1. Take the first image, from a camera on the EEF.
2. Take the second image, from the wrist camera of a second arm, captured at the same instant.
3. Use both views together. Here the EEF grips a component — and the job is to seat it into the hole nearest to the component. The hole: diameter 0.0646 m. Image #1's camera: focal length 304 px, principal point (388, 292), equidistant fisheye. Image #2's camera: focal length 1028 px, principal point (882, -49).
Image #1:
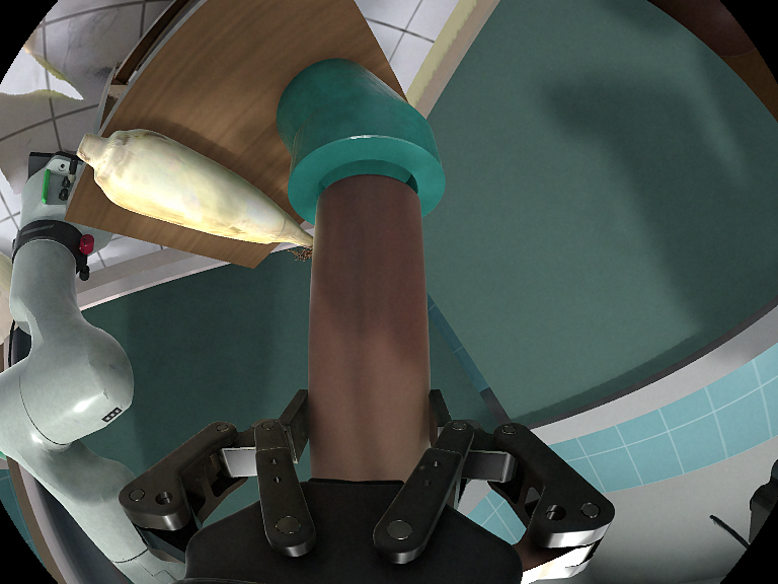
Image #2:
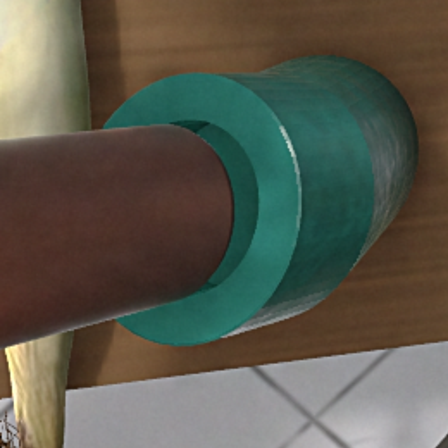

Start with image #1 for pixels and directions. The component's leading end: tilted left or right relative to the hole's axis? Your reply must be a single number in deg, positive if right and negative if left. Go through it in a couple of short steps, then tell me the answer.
Leading end at (368, 202)
50 mm back along its center line: (368, 279)
If it were straight, that would be at (374, 277)
The difference has a component of 6.4 px left
At about 1.81 px/mm, that's 6.4 / 1.81 = 3.5 mm
Its tail end leans asin(3.5 / 50) = 4° that way, so its leading end points right
Answer: 4

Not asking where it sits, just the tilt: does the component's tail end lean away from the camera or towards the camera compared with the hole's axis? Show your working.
If it were straight, the component would be seen about 53° from end-on
It's seen about 58° from end-on
Its tail end leans 58 - 53 = 5° away from the camera, so its leading end points towards the camera
Answer: away

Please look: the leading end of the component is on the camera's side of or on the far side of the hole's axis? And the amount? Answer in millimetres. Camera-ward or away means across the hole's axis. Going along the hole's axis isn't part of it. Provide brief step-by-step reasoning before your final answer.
Image #1: leading end at (368, 202), hole at (367, 195)
Image #2: leading end at (171, 211), hole at (184, 207)
Let g be the gap along the axis, d the offset away from image #1's camera, and s the offset to the right in image #1
s ≈ 0.7 mm
In image #1 it looks 4.8 mm out along the axis: 0.79 g + 0.62 d = 4.8
In image #2 it looks 0.7 mm across the axis (down is positive): 0.87 d + 0.5 s = 0.7
Solving: g = 5.8 mm, d = 0.4 mm
Answer: far side, 0.4 mm
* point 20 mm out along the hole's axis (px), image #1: (369, 221)
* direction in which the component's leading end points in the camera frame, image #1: [-0.02, -0.97, 0.26]
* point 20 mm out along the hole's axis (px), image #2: (135, 214)
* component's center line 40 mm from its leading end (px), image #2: (55, 232)
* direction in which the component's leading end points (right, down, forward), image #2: [0.29, 0.07, 0.95]
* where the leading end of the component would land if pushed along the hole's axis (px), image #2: (185, 209)
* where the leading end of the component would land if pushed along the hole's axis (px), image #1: (368, 195)

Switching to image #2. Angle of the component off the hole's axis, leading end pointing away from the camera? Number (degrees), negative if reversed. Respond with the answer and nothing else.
-6

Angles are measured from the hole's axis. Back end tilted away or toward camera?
away
